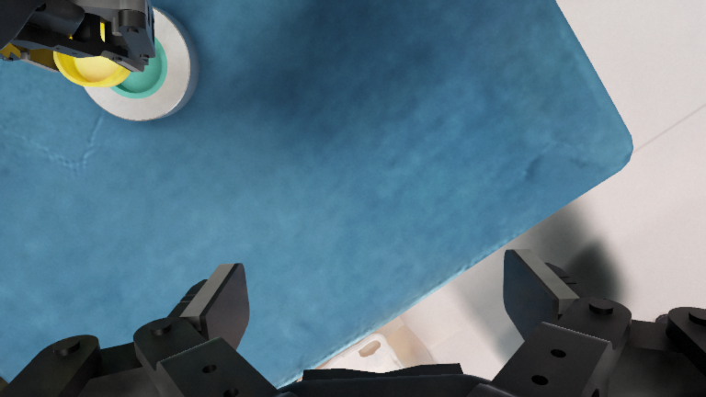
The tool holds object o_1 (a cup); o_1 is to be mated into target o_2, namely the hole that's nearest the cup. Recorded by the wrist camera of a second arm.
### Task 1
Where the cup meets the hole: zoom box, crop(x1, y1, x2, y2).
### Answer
crop(20, 0, 190, 170)
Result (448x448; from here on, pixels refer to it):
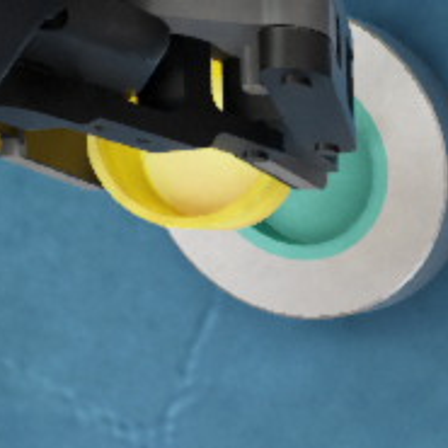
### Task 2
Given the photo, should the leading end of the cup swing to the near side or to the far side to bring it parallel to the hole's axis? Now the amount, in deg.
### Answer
4° to the near side
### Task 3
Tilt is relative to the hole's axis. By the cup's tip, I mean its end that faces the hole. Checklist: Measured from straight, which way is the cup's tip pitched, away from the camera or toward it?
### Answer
The tip is pitched 4° away from the camera.
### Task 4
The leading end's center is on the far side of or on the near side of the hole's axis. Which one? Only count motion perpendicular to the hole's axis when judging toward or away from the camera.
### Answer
Far side
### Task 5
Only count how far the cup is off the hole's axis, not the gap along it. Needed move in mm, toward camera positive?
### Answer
4 mm
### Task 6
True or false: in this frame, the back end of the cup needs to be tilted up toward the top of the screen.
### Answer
False
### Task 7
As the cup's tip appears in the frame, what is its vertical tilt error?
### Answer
Tip tilted down
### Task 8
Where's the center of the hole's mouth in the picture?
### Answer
(294, 164)
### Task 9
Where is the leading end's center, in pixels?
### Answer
(219, 152)
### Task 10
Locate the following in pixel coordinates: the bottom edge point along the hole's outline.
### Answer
(297, 245)
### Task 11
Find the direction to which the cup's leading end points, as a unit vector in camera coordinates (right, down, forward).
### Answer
[-0.07, -0.04, 1.00]
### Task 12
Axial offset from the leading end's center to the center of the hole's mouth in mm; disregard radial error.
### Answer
32 mm
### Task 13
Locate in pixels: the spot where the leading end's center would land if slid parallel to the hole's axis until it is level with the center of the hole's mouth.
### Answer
(280, 158)
